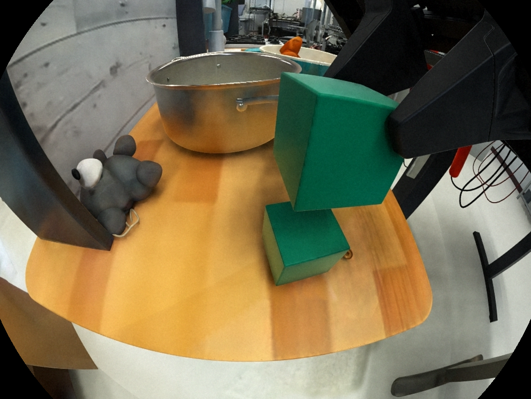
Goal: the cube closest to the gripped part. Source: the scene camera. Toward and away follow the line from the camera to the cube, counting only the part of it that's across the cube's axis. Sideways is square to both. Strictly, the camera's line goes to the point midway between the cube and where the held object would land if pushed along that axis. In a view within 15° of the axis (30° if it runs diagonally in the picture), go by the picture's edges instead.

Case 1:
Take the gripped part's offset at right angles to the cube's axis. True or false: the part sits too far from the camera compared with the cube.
True

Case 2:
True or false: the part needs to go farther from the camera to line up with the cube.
False

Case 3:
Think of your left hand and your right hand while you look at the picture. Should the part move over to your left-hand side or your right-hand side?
It should move over to the right-hand side.

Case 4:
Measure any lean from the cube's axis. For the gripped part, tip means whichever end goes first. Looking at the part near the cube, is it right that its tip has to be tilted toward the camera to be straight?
No

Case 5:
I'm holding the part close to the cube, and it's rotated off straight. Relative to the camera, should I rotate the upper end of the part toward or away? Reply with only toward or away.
toward

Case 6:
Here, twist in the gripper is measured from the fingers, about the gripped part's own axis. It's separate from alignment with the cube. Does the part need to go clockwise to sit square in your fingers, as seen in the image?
No

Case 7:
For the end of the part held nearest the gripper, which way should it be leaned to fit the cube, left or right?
right

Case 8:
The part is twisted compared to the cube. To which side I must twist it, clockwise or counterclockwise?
Counterclockwise
